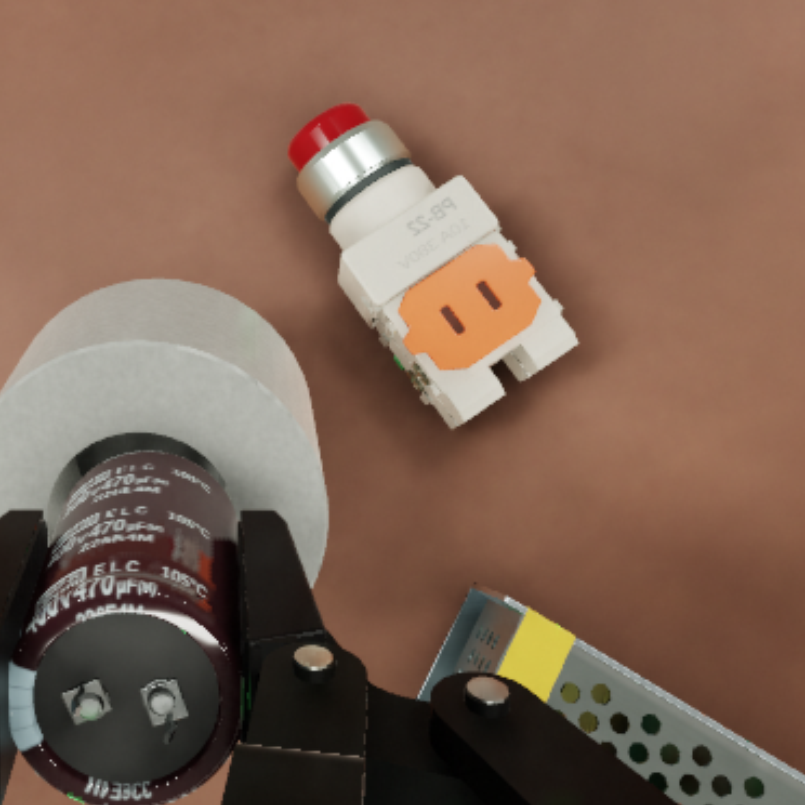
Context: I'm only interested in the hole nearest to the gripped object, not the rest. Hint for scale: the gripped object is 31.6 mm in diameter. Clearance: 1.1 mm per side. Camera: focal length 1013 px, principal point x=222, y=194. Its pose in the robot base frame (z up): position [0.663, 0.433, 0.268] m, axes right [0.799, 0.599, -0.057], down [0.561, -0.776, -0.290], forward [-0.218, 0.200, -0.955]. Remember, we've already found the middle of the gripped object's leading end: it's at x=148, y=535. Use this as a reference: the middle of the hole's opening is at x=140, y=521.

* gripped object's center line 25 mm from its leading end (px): x=138, y=612
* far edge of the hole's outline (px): x=125, y=605
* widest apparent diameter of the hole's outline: 189 px
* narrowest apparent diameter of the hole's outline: 173 px
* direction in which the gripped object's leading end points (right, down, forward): [-0.01, -0.13, 0.99]
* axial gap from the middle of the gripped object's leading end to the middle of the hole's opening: 5.6 mm
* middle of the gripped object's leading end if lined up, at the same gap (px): x=137, y=537
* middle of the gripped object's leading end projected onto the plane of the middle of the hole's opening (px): x=151, y=519
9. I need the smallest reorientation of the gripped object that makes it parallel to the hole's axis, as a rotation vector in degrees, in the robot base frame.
[3, 1, -1]
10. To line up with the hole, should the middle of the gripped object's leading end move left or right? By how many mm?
1.9 mm left
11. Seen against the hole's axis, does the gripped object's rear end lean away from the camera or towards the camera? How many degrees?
3° towards
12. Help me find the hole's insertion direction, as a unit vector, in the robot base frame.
[-0.30, 0.35, -0.89]
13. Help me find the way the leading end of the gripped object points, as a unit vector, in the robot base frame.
[-0.30, 0.29, -0.91]
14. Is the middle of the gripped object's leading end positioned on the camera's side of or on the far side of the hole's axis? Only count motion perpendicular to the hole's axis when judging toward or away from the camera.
camera's side
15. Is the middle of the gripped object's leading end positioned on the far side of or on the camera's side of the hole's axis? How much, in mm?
0.7 mm to the camera's side
